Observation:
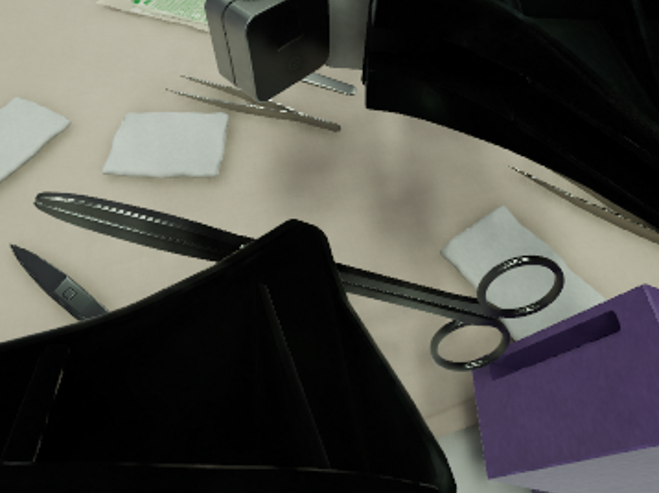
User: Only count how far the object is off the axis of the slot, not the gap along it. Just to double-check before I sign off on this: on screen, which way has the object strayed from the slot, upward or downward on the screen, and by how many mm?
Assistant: Upward, 5 mm
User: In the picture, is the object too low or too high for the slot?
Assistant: It's too high in the picture.
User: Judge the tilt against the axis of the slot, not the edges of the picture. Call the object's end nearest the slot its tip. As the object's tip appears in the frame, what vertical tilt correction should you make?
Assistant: Tip tilted down
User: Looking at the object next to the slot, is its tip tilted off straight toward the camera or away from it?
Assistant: Its tip is tilted off away from the camera.
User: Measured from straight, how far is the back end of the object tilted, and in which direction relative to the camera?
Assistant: 3°, toward the camera
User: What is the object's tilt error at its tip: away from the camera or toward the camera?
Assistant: The tip is off by 3° away from the camera.
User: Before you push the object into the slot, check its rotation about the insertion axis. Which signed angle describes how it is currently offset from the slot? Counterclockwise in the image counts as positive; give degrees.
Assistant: +18°
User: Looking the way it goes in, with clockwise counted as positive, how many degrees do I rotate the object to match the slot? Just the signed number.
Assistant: +18
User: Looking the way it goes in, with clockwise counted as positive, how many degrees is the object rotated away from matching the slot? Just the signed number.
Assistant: -18
